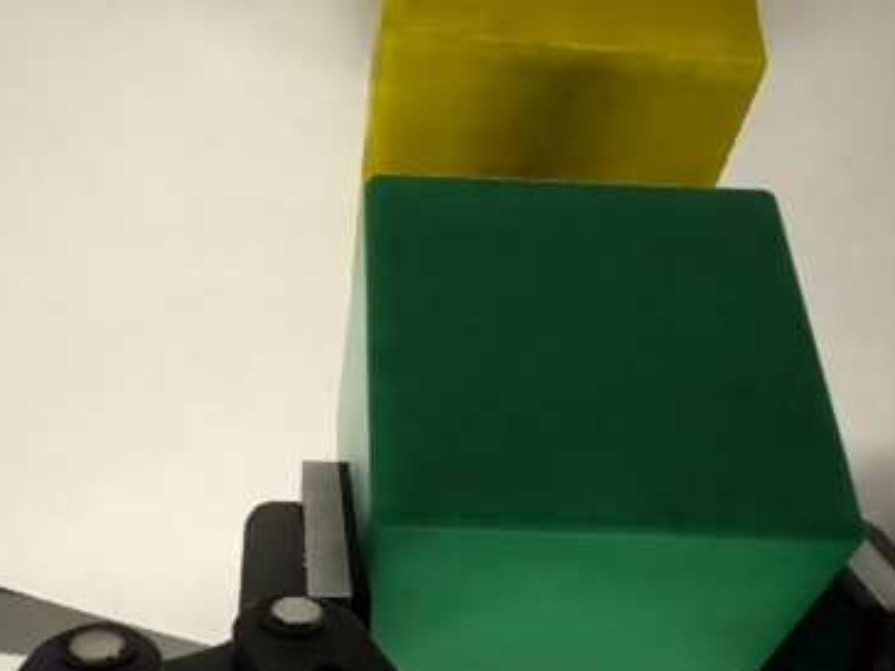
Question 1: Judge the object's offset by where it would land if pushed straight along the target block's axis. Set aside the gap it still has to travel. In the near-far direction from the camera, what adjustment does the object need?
Move it nearer the camera.

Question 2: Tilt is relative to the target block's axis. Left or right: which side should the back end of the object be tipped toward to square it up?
Left

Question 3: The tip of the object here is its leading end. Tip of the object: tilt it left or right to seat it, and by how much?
Right by 4.3°

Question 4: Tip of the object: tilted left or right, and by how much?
Left by 4.3°

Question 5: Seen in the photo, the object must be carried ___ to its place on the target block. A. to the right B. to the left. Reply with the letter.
A

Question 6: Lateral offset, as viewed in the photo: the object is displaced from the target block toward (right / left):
Left
